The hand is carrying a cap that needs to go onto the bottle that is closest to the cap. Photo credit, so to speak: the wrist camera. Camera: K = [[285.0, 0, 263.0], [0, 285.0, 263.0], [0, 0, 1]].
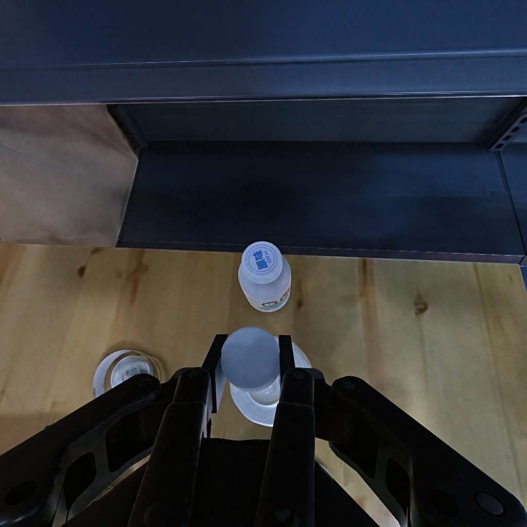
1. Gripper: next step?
Tilt the cap's back end 9 degrees down in the image, pivoting on its leading end. Move the cap 5.9 mm right and 11.3 mm down in the image. Then guide it straight on.
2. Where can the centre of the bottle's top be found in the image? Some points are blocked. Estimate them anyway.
[265, 382]
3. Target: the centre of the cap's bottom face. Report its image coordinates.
[252, 361]
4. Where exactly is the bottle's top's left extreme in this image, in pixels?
[244, 382]
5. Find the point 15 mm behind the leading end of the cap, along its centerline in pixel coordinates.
[249, 355]
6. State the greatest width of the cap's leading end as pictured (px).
60 px
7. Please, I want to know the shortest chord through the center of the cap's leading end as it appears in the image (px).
56 px
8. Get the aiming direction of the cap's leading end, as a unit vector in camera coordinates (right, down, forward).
[0.06, 0.49, 0.87]
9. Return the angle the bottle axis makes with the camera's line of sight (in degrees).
4 degrees
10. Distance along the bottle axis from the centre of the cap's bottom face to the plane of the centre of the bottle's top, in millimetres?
Can't tell exactly from nearly end-on: roughly 15 to 34 mm. A side view would settle it.
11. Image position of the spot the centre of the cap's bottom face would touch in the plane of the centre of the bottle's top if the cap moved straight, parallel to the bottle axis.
[255, 362]
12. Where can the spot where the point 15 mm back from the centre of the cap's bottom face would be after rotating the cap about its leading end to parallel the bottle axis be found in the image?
[249, 360]
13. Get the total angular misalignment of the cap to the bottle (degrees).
9 degrees
